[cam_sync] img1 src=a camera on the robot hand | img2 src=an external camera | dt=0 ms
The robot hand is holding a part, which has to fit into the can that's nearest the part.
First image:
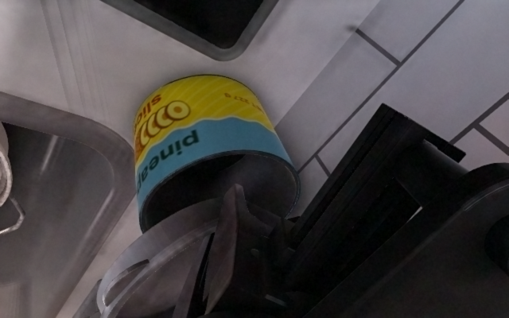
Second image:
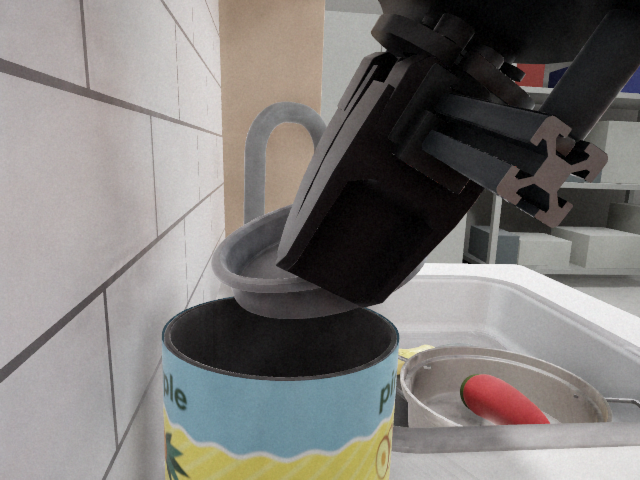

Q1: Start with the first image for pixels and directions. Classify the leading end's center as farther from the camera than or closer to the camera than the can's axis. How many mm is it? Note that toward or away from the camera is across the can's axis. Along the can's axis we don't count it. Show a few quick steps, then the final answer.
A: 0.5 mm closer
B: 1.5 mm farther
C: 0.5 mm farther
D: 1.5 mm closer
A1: The first image: leading end at (184, 259), can at (225, 210)
The second image: leading end at (329, 264), can at (283, 326)
Let g be the gap along the axis, d the offset away from the first image's camera, and s the offset to the right in the first image
s ≈ -18.3 mm
In the first image it looks 12.0 mm out along the axis: 0.82 g + 0.57 d + 0.05 s = 12.0
In the second image it looks 13.4 mm across the axis (right is positive): -0.66 d - 0.75 s = 13.4
Solving: g = 15.4 mm, d = 0.5 mm
Answer: C

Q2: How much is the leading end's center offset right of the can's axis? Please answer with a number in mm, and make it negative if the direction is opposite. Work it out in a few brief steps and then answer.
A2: Leading end at (184, 259), can at (225, 210)
Gap along the axis ≈ 15.3 mm
Pushed straight in, it lands at (178, 223)
Its miss has a component of 48.1 px left
Scale that way ≈ 2.62 px/mm
Offset = 48.1 / 2.62 = 18.4 mm
Answer: -18.4

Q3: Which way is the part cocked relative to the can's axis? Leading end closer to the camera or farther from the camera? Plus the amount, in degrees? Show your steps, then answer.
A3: If it were straight, the part would be seen about 61° from end-on
It's seen about 64° from end-on
Its tail end leans 64 - 61 = 3° farther from the camera, so its leading end points closer to the camera
Answer: 3 deg closer

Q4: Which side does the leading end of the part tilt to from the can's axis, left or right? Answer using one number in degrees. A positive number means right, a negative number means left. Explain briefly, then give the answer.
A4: Leading end at (184, 259)
10 mm back along its center line: (199, 282)
If it were straight, that would be at (189, 286)
The difference has a component of 10.3 px right
At about 3.09 px/mm, that's 10.3 / 3.09 = 3.3 mm
Its tail end leans asin(3.3 / 10) = 19° that way, so its leading end points left
Answer: -19

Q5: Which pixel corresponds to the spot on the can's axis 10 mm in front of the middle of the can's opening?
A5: (231, 231)

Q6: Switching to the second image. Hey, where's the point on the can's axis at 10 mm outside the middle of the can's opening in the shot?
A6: (284, 292)

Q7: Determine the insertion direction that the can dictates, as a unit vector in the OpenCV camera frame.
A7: [-0.04, 0.98, 0.18]

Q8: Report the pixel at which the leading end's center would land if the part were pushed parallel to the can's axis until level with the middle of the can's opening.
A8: (327, 312)

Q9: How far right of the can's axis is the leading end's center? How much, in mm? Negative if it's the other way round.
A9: 12.8

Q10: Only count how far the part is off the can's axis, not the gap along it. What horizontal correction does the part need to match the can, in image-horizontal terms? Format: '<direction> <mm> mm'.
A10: left 12.8 mm
